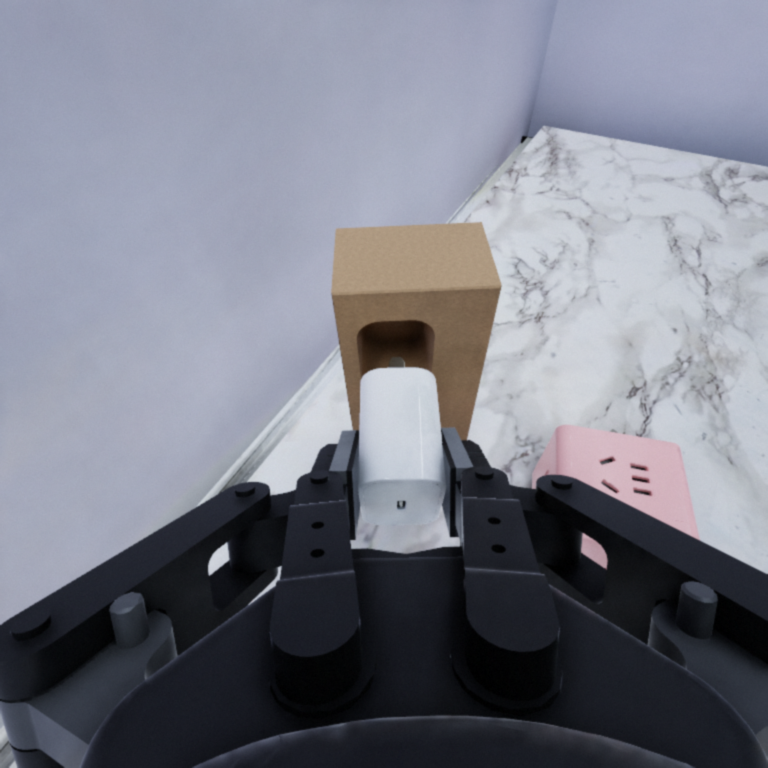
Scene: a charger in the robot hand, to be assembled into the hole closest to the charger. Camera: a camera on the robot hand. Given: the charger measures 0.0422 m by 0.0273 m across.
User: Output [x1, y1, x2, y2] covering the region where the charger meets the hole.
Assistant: [250, 230, 570, 550]
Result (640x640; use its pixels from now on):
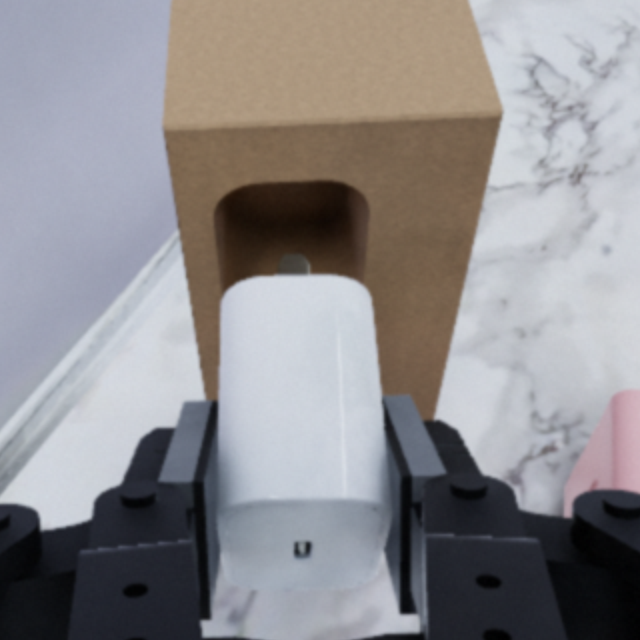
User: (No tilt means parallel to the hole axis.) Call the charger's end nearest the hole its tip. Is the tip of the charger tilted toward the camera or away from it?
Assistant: toward
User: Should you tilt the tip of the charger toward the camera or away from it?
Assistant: away
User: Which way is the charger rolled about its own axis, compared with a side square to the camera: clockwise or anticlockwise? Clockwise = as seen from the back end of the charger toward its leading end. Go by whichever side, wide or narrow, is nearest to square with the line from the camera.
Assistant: Clockwise
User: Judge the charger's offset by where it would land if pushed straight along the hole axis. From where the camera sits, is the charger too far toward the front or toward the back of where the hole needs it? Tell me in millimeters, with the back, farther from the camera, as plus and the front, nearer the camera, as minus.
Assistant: -3.1 mm
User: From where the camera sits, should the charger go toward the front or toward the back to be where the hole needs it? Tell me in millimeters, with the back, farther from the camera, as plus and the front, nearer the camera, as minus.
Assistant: +3.1 mm
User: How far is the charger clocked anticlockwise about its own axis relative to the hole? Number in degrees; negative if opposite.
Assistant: -1
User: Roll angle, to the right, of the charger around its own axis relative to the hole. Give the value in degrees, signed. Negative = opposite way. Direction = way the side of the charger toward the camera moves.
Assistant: +1
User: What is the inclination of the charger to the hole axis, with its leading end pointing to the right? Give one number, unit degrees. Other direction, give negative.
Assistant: +1
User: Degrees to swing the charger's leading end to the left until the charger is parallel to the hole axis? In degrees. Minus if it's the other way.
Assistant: +1
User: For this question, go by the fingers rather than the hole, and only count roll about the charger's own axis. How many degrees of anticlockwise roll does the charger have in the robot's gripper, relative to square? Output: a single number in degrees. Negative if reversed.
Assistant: -1
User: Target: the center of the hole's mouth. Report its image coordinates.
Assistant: (292, 262)
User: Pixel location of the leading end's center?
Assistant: (292, 275)
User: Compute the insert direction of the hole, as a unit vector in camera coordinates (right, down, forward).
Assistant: [-0.03, -0.78, 0.63]
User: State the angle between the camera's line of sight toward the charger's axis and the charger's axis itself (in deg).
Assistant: 52
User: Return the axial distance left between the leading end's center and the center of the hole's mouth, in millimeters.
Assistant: 6.2
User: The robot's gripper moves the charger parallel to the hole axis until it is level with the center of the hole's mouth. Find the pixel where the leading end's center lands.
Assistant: (291, 252)
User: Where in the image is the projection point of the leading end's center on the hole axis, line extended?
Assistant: (293, 284)
